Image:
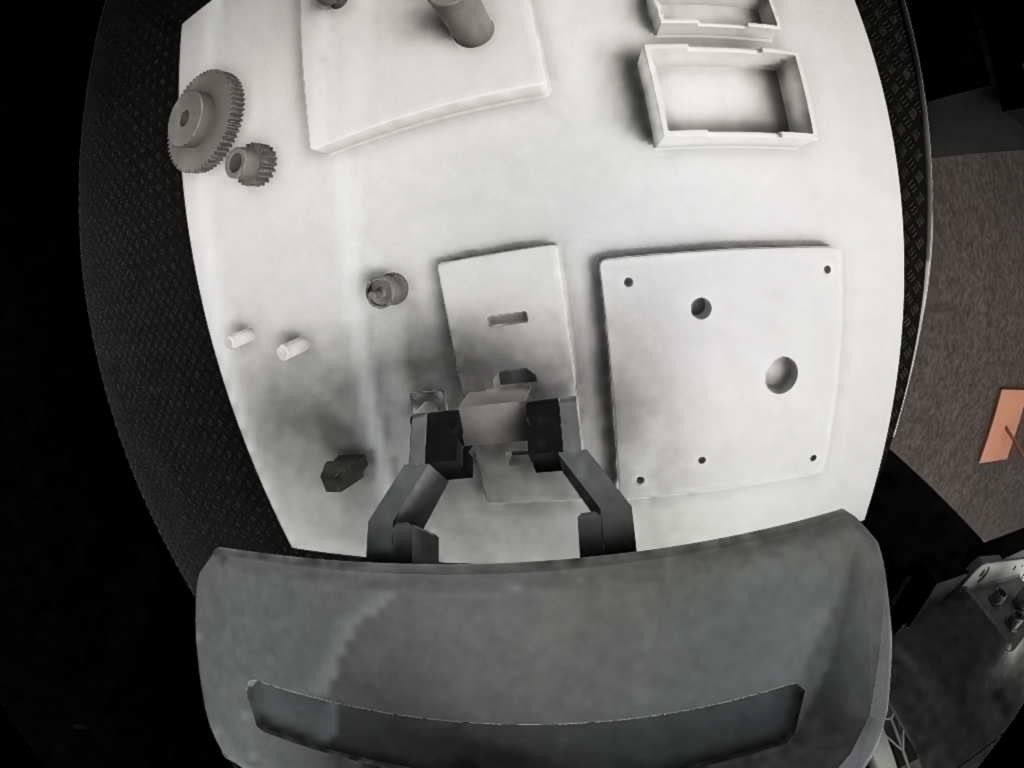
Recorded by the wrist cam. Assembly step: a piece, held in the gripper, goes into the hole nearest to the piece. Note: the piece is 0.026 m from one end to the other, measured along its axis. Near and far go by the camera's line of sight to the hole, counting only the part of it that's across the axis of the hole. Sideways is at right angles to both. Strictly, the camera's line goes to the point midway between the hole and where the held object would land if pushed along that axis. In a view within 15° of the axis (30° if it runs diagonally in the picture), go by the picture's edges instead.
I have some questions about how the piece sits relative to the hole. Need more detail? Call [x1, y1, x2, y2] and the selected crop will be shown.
[470, 310, 610, 450]
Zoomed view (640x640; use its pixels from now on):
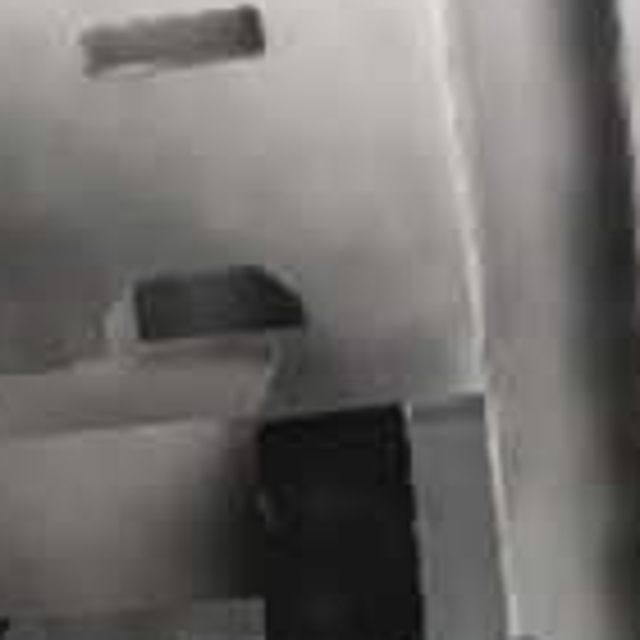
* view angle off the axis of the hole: 22°
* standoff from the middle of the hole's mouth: 31 mm
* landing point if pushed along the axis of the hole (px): [221, 279]
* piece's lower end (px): [162, 404]

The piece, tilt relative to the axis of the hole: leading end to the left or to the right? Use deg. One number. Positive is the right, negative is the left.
-1
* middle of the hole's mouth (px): [205, 324]

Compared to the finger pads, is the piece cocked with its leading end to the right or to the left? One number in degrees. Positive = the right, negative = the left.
0

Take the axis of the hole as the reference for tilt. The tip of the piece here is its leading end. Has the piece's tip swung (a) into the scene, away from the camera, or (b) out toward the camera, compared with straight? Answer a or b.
a

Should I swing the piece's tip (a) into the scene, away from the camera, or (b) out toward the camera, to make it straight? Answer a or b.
b

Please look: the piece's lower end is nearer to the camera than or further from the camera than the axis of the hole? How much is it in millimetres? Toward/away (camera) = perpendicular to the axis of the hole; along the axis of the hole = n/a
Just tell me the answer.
5 mm nearer

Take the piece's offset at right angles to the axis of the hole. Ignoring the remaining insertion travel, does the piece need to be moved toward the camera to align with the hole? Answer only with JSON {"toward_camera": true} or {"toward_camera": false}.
{"toward_camera": false}
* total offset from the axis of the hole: 5 mm
